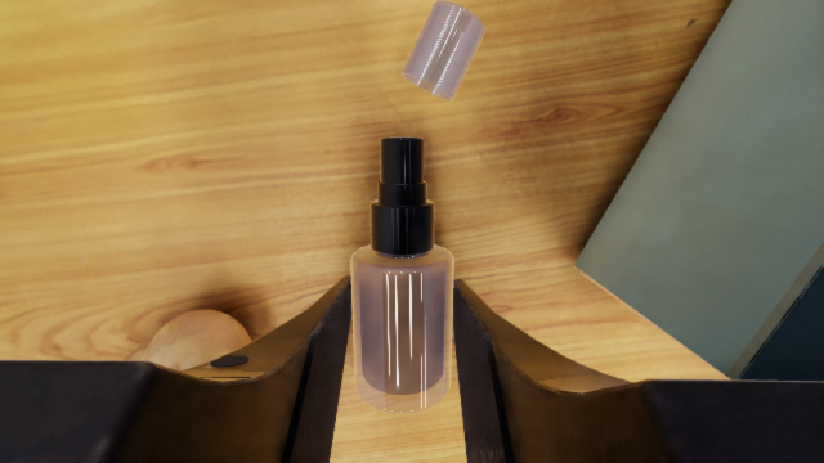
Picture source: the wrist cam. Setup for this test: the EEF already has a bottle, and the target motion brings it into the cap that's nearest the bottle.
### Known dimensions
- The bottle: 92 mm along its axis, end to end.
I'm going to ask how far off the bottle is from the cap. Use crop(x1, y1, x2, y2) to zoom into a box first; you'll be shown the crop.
crop(220, 0, 520, 300)
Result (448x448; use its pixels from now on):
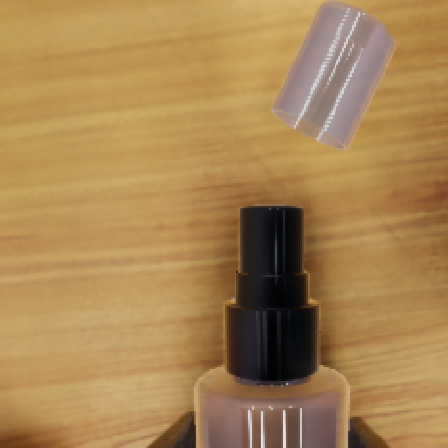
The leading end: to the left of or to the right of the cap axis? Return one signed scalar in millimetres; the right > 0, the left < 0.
-0.4
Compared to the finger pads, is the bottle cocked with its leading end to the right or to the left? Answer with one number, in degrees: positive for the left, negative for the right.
1
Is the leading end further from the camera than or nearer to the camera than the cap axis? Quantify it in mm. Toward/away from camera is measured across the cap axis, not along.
Unclear from this view: probably between 7.0 mm nearer and 5.0 mm further. A closer look or another angle would help.
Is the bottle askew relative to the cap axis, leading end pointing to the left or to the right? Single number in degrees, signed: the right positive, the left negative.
-26
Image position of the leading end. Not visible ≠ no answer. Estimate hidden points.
(271, 205)
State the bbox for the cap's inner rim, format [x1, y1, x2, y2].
[274, 110, 344, 149]
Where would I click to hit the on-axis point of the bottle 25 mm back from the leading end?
(271, 316)
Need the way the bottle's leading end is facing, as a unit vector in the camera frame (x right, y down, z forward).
[0.00, -0.98, -0.22]
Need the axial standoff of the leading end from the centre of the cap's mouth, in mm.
18.7 mm
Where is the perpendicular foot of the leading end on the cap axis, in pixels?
(272, 206)
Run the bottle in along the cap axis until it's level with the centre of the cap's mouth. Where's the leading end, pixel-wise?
(309, 126)
